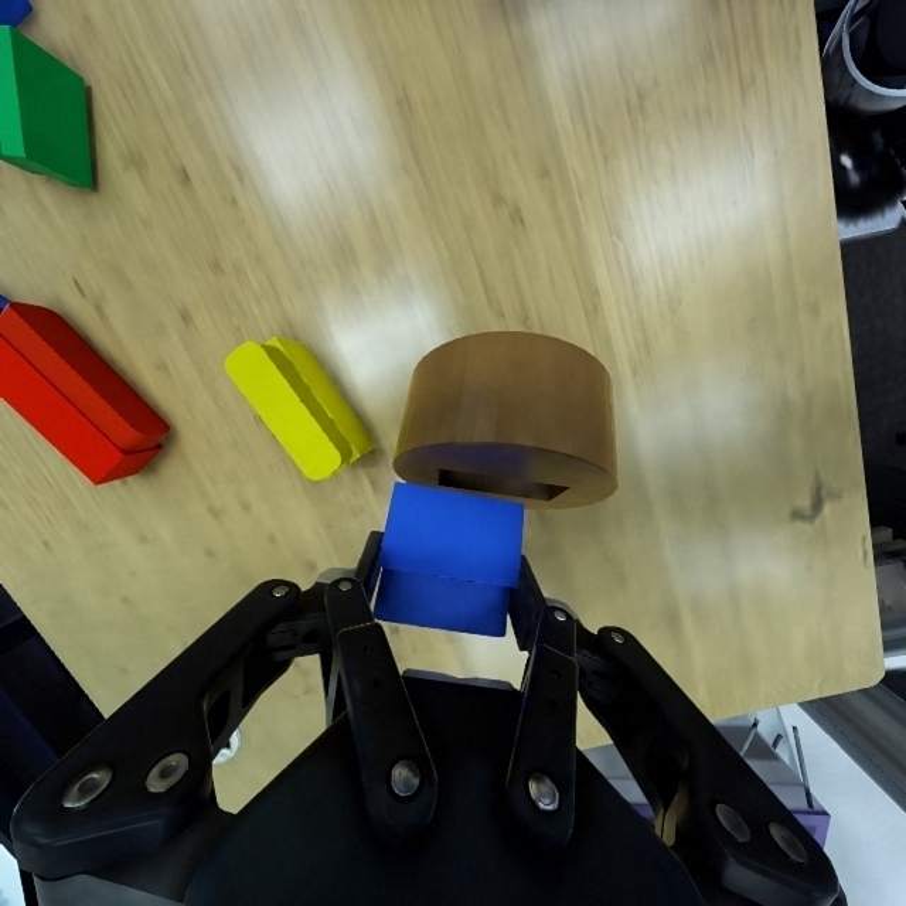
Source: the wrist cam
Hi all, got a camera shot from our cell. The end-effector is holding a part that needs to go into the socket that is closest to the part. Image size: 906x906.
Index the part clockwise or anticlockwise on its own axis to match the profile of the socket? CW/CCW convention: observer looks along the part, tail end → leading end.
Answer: anticlockwise

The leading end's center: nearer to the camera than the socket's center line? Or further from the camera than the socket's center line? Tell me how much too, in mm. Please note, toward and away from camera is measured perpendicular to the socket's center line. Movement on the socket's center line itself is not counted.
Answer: Hard to tell from this view: probably between 1.0 mm nearer and 11.0 mm further. I'd look again from closer, or from another side.

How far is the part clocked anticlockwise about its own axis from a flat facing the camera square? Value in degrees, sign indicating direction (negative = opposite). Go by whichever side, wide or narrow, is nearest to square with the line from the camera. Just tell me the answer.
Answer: -6

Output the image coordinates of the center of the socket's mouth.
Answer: [498, 486]

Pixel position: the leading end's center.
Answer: [456, 498]

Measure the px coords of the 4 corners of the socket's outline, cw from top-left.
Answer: [437, 468], [571, 487], [549, 501], [437, 485]

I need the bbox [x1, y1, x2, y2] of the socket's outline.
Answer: [437, 468, 571, 501]

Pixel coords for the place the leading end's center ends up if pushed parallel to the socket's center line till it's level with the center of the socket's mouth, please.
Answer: [458, 482]

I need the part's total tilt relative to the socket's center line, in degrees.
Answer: 1°
